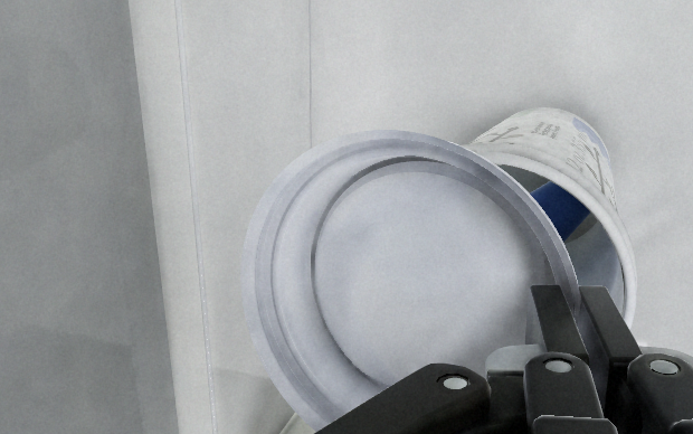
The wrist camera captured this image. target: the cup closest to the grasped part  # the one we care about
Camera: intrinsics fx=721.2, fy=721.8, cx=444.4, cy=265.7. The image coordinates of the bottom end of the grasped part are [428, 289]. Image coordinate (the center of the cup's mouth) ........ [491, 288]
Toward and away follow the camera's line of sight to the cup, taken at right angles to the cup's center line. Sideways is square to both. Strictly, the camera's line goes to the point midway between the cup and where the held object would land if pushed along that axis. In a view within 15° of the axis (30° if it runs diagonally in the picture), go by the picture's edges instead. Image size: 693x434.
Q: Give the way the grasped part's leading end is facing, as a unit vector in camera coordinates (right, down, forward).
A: [0.34, -0.30, 0.89]
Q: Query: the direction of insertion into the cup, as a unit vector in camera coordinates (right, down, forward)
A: [0.26, -0.42, 0.87]
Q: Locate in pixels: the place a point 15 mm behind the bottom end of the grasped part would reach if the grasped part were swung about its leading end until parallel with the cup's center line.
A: [411, 315]
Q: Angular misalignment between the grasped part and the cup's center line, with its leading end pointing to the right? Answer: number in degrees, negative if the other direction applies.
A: 7
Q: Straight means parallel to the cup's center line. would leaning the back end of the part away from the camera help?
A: yes
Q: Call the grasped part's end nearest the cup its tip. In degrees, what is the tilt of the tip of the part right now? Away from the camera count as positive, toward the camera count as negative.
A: +4°
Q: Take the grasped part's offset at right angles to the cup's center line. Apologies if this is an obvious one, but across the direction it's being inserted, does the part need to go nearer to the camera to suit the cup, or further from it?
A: further
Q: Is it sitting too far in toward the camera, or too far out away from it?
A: Too far in toward the camera
